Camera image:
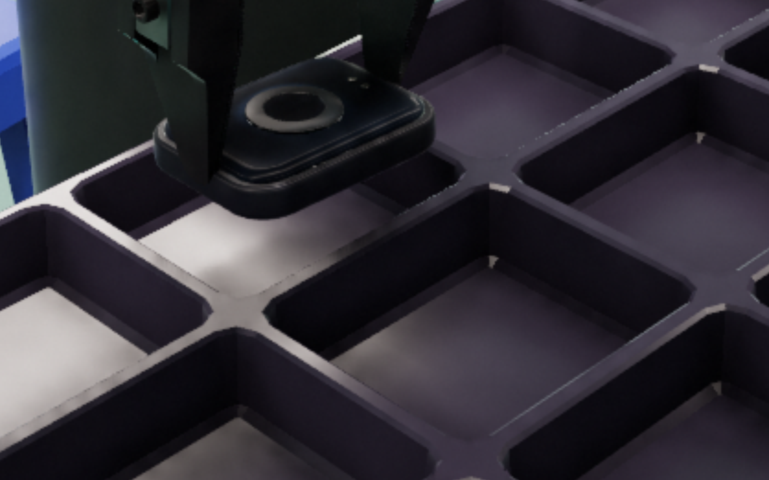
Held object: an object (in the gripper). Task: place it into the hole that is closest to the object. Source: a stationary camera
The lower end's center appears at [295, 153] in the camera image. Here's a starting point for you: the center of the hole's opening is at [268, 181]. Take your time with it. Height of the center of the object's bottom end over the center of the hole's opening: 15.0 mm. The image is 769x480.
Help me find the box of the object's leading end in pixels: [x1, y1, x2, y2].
[156, 89, 434, 224]
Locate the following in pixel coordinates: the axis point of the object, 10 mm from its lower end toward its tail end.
[294, 109]
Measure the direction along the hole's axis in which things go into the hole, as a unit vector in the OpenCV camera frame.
[0.03, 0.88, 0.48]
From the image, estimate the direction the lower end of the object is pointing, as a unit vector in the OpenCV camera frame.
[0.04, 0.89, 0.44]
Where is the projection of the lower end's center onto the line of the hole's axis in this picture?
[267, 120]
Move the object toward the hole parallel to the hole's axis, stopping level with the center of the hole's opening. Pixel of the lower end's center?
[297, 214]
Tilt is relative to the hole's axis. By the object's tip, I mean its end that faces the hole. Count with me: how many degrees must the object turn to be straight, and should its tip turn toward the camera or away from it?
2.5 degrees, away from the camera.
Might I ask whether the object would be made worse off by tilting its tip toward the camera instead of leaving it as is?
Yes
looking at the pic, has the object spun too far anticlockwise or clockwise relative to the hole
clockwise
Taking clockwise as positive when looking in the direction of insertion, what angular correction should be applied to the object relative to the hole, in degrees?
-3.1°
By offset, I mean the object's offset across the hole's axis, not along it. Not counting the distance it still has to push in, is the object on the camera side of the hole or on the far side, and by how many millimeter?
On the camera side, 13 mm.
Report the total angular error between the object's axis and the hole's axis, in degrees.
2.6°
